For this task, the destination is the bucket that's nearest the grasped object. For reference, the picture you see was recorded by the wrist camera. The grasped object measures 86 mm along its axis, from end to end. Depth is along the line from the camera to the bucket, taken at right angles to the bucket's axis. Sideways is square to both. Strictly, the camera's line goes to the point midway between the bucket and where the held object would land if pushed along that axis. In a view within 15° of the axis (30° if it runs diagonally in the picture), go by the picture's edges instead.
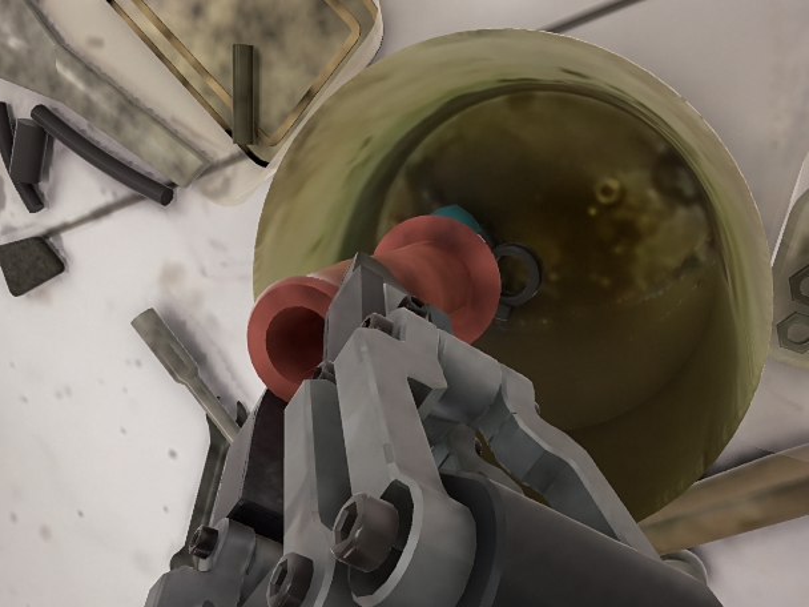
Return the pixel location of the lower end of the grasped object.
(435, 283)
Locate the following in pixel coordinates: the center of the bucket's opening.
(477, 307)
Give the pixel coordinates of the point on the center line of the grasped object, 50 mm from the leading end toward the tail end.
(370, 313)
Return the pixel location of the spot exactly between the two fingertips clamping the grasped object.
(336, 303)
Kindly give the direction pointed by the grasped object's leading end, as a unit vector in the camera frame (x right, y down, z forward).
[0.39, -0.19, 0.90]
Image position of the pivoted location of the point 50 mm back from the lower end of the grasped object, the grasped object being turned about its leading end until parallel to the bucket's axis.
(371, 316)
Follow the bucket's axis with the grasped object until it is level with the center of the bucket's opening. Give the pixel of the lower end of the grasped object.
(438, 282)
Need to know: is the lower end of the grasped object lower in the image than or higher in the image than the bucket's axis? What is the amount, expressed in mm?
higher, 13.1 mm
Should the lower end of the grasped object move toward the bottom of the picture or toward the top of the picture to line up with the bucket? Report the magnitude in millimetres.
down, 13.1 mm
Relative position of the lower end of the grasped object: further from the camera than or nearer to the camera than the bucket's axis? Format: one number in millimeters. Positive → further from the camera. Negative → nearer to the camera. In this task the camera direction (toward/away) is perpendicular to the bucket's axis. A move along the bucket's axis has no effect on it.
6.8
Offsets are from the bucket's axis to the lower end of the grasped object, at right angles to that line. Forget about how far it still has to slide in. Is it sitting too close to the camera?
No
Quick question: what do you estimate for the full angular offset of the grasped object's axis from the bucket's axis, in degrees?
1°
